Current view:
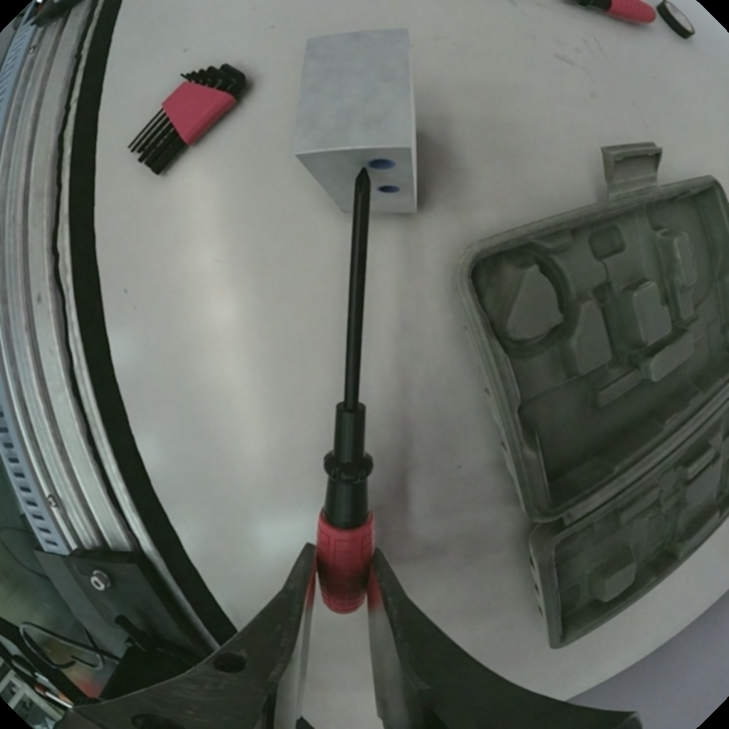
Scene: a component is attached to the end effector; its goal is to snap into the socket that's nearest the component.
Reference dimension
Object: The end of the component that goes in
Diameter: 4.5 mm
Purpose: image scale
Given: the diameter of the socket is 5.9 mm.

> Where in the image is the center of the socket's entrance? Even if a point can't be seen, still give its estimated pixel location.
(381, 164)
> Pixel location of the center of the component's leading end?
(364, 167)
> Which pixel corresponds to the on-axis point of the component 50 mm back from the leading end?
(353, 350)
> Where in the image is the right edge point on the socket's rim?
(392, 164)
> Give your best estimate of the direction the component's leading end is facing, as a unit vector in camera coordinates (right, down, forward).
[0.06, -0.96, -0.29]
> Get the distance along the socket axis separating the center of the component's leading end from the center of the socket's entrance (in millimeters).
0.2 mm
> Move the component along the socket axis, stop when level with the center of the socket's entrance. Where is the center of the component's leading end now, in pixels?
(364, 166)
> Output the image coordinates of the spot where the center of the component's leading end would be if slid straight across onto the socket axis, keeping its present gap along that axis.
(381, 164)
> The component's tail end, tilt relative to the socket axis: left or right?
Left
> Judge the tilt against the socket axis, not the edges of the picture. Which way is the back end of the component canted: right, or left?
It's canted left.
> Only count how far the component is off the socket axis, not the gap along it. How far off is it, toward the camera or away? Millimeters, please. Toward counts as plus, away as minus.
-2.1 mm
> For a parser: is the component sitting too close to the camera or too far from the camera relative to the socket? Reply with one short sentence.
It is too far from the camera.
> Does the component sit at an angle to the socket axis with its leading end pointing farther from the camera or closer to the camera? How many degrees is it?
Closer, 8°
